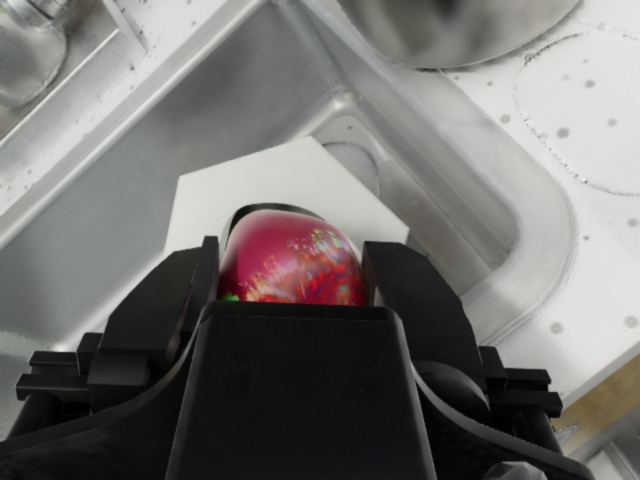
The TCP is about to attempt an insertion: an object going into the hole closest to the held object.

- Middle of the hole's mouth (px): [280, 268]
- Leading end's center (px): [290, 279]
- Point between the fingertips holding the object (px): [291, 281]
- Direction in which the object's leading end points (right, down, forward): [-0.04, -0.11, 0.99]
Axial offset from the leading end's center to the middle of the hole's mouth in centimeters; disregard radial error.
Hard to tell when looking along the axis: probably 1.50 to 3.60 cm. A look from the side would settle it.
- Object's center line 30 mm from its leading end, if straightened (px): [289, 304]
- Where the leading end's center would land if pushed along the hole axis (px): [291, 265]
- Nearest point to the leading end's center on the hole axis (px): [278, 283]
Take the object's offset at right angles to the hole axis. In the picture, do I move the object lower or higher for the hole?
Move it lower in the picture.
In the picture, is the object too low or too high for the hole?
It's too high in the picture.
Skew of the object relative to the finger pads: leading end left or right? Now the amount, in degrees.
0 deg
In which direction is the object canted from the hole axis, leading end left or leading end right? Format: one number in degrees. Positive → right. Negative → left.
-1
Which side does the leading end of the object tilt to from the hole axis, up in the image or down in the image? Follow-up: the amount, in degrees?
Down, 1 deg
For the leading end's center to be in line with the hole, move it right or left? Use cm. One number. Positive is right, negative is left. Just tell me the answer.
-0.34
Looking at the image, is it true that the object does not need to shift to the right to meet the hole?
Yes
